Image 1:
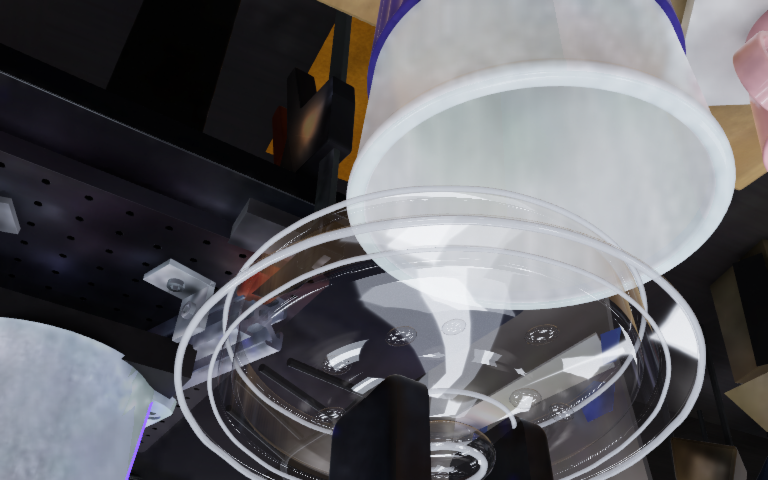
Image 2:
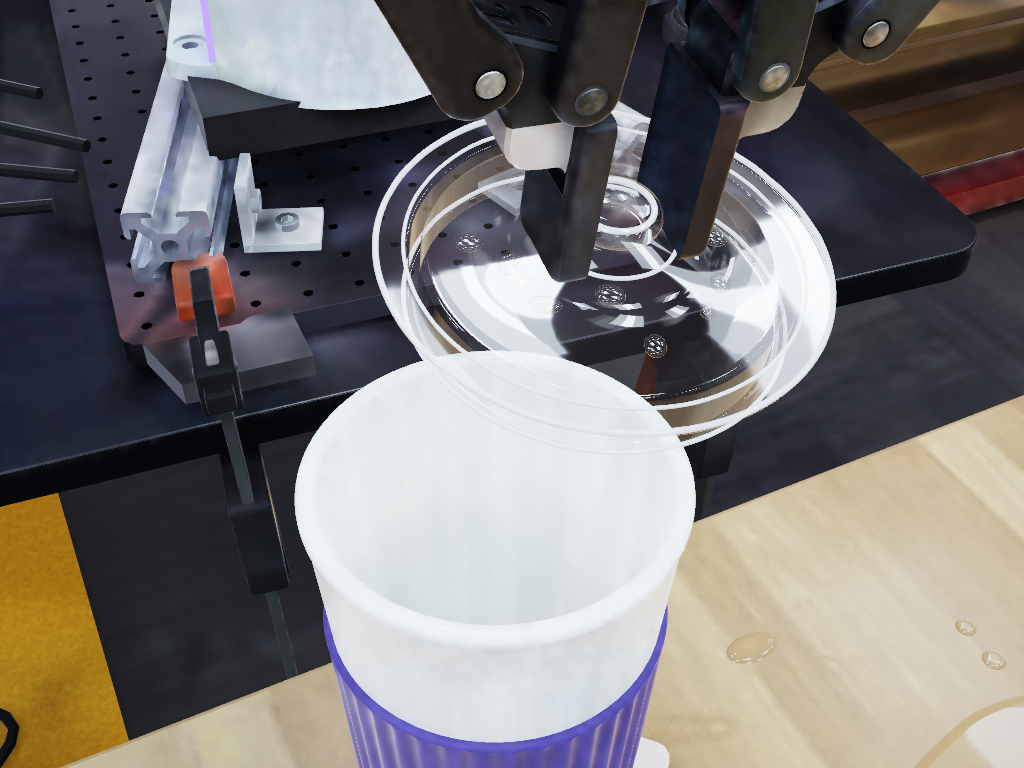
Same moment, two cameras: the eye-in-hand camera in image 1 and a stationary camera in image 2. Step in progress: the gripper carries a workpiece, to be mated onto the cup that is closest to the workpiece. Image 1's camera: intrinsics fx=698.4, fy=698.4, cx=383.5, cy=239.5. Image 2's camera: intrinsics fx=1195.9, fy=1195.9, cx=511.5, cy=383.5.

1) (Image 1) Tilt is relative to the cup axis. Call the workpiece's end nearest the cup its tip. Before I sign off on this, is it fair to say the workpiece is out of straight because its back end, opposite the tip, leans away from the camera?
No
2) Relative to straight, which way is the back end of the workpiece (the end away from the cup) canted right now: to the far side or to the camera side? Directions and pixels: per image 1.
Camera side
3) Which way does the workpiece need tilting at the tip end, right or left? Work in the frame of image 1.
Right
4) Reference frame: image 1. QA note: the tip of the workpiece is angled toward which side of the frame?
Left
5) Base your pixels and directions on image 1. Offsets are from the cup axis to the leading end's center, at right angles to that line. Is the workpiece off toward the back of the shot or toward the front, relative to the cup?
Toward the front
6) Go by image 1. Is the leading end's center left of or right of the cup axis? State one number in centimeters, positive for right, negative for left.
-2.3
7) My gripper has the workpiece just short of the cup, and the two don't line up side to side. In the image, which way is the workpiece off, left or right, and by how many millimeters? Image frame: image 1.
Left, 23 mm
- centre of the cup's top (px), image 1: (532, 217)
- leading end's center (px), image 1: (432, 340)
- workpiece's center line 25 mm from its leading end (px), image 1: (439, 457)
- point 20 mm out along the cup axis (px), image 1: (539, 287)
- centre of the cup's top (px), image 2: (495, 476)
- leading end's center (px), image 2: (595, 301)
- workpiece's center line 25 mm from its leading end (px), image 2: (614, 212)
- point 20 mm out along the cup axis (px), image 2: (495, 411)
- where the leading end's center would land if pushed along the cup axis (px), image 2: (586, 433)
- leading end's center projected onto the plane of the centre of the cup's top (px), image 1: (434, 190)
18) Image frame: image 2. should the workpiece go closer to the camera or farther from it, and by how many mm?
closer to the camera, 15 mm
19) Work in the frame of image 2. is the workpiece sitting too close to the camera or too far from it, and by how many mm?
too far from the camera, 15 mm
